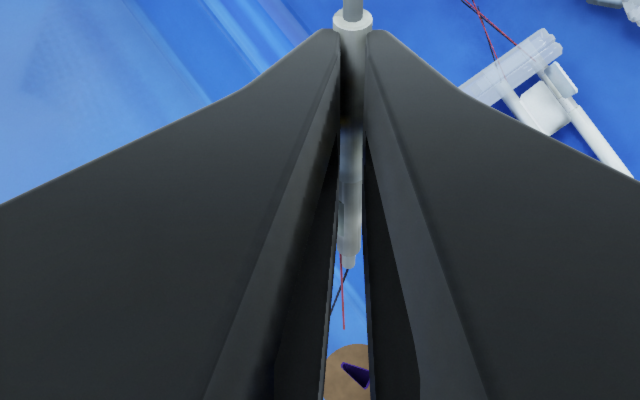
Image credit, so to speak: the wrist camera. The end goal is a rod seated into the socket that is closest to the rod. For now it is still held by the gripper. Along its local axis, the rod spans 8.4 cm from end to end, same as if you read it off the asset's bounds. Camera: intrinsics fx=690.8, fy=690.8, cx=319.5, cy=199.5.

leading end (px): (335, 325)
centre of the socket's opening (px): (354, 375)
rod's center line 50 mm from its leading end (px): (334, 167)
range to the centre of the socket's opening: 15.5 cm
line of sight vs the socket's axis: 31.0°
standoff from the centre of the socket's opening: 9.8 mm
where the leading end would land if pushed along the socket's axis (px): (345, 349)
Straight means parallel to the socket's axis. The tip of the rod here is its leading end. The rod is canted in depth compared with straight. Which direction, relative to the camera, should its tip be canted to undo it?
Toward the camera
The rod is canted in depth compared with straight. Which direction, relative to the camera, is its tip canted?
Away from the camera
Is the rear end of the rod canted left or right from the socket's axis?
right
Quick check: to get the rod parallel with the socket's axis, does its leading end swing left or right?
right
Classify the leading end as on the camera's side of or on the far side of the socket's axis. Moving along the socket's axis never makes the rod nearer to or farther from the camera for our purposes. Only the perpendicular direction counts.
far side
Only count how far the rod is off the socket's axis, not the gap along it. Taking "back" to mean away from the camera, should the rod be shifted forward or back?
forward
